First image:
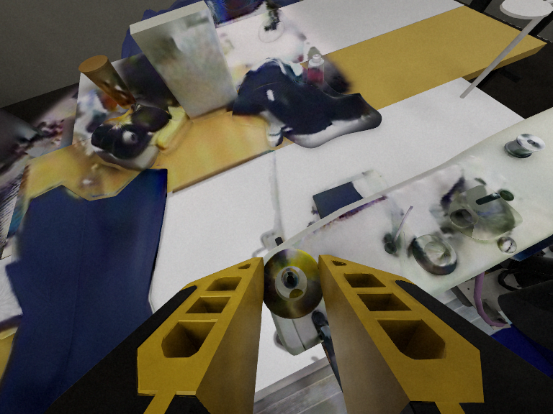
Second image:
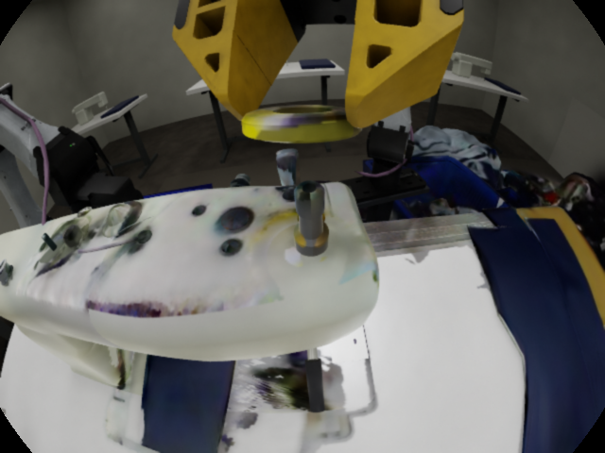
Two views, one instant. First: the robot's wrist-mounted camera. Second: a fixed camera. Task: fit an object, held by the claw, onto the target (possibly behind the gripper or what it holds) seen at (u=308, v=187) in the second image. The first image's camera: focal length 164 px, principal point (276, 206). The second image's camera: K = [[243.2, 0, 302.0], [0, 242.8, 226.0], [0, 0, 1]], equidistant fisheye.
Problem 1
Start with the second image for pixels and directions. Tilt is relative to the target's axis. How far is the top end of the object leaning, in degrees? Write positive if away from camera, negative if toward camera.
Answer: +10°

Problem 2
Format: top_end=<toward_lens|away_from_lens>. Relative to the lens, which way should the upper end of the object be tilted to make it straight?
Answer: top_end=toward_lens

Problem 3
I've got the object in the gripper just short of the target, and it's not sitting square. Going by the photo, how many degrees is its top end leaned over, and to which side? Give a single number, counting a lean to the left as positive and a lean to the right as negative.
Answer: -4°
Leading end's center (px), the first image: (290, 280)
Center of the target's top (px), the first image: (290, 279)
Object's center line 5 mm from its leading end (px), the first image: (290, 283)
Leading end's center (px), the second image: (303, 127)
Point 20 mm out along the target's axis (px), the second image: (305, 137)
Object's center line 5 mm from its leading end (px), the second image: (303, 111)
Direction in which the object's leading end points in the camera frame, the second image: [-0.01, 0.81, 0.59]
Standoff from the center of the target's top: 23.5 mm
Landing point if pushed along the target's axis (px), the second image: (307, 188)
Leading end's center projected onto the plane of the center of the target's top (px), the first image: (290, 279)
